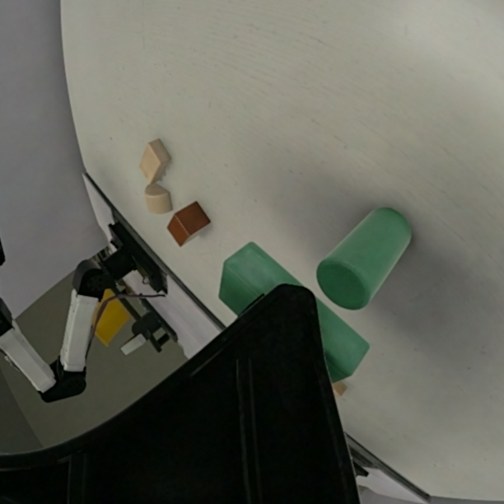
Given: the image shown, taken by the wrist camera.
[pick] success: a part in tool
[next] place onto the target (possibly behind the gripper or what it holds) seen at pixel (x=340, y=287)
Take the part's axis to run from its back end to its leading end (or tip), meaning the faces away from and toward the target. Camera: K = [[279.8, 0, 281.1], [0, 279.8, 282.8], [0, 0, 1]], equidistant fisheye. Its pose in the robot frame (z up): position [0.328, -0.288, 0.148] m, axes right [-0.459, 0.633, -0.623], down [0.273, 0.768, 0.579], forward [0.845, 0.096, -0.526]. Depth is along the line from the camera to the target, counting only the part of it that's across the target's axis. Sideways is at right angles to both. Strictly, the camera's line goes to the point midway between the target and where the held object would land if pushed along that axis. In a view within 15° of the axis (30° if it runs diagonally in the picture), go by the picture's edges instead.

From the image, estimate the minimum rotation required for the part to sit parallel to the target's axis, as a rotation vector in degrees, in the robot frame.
[0, 0, 0]
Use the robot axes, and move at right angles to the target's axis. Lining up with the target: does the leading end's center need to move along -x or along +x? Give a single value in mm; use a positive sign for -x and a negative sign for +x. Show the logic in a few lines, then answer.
Move right ≈ 7.7 mm, along [-0.27, 0.96, 0.00]
Move farther from the camera ≈ 4.0 mm, along [0.96, 0.27, 0.00]
x: 7.7 × -0.27 + 4.0 × 0.96 = 1.8 mm
Final answer: -1.8
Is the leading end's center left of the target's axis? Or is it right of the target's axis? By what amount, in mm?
7.7 mm left
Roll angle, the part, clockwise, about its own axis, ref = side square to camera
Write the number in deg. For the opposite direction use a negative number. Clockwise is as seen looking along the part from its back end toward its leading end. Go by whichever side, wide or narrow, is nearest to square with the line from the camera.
-3
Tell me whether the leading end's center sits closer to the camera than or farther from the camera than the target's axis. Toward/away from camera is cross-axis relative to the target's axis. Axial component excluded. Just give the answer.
Closer
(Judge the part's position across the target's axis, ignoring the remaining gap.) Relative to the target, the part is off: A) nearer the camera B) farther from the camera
A
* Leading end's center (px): x=299, y=307
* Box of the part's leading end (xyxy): [241, 238, 373, 363]
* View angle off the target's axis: 50 degrees
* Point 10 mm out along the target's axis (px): x=329, y=300
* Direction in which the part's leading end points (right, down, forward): [0.62, -0.58, 0.53]
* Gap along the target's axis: 25.8 mm
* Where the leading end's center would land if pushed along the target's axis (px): x=332, y=272
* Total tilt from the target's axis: 0 degrees
